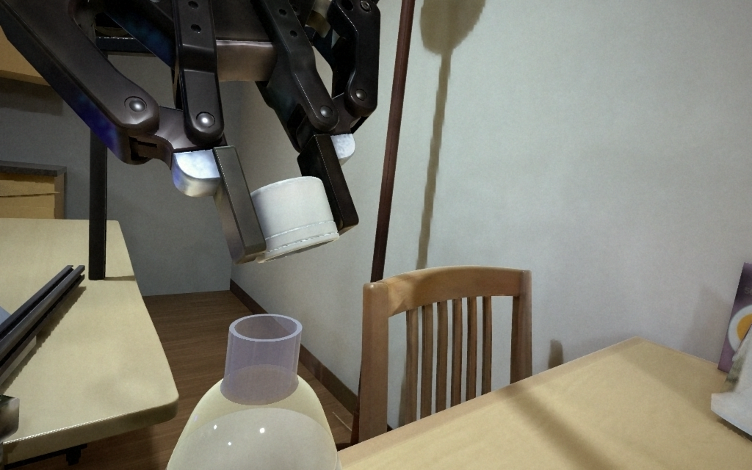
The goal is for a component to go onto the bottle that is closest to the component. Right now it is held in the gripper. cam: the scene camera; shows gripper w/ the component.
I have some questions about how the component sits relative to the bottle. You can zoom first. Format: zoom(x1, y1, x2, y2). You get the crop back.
zoom(120, 120, 380, 380)
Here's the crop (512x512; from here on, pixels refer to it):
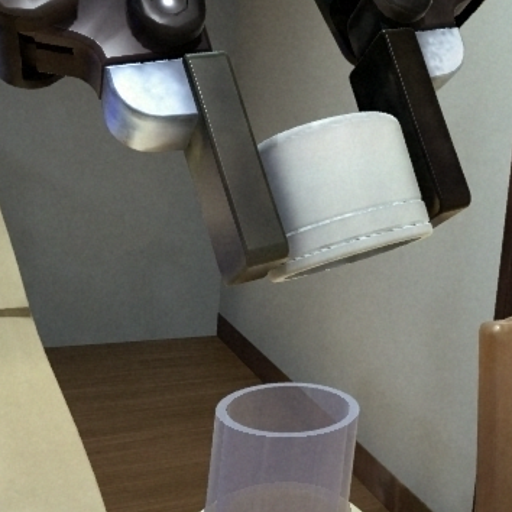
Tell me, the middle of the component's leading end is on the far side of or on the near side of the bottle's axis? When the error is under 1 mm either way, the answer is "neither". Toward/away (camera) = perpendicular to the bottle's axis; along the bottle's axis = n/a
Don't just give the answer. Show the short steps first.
Leading end at (354,258), bottle at (290,406)
Gap along the axis ≈ 26.4 mm
Pushed straight on, it lands at (343,392)
Its miss has a component of 15.7 px to the far side
Scale that way ≈ 2.05 px/mm
Offset = 15.7 / 2.05 = 7.7 mm
Answer: Far side
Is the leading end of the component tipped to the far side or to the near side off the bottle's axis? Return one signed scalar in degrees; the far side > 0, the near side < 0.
-15
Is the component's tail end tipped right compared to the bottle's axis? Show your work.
Leading end at (354,258)
20 mm back along its center line: (323,157)
If it were straight, that would be at (363,152)
The difference has a component of 39.2 px left
At about 5.49 px/mm, that's 39.2 / 5.49 = 7.1 mm
Its tail end leans asin(7.1 / 20) = 21° that way, so its leading end points right
Answer: No
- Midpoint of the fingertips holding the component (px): (352,246)
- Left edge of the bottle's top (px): (216,404)
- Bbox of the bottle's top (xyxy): [215, 381, 358, 436]
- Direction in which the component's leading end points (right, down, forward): [0.30, 0.95, -0.03]
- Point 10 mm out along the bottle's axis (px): (294,353)
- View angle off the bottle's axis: 68°
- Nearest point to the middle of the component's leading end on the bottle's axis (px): (301,263)
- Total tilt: 26°
